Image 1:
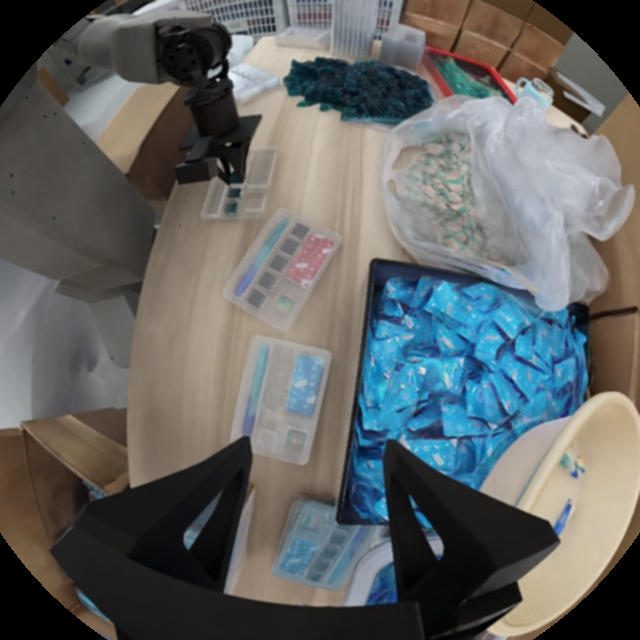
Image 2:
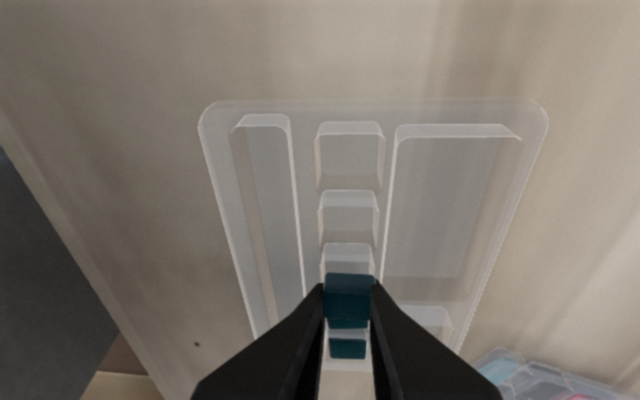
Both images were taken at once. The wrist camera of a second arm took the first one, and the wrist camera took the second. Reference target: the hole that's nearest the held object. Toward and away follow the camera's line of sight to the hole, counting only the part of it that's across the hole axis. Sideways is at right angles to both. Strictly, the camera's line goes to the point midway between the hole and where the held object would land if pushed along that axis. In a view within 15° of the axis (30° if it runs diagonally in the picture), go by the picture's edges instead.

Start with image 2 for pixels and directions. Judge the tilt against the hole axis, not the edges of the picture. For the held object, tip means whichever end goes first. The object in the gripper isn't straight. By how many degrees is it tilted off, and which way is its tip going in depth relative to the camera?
2.3°, tip toward the camera

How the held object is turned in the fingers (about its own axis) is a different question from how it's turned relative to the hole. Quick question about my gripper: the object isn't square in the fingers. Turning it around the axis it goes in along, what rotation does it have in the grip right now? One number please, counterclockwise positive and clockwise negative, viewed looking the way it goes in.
-5.6°

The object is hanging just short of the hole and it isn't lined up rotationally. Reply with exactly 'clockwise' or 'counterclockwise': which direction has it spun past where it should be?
clockwise

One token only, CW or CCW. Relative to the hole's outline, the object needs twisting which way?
CCW

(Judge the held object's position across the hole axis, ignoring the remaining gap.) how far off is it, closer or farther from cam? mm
farther, 2.0 mm

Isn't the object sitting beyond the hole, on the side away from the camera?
Yes

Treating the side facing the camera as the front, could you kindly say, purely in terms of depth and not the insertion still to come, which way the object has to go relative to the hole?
Toward the front
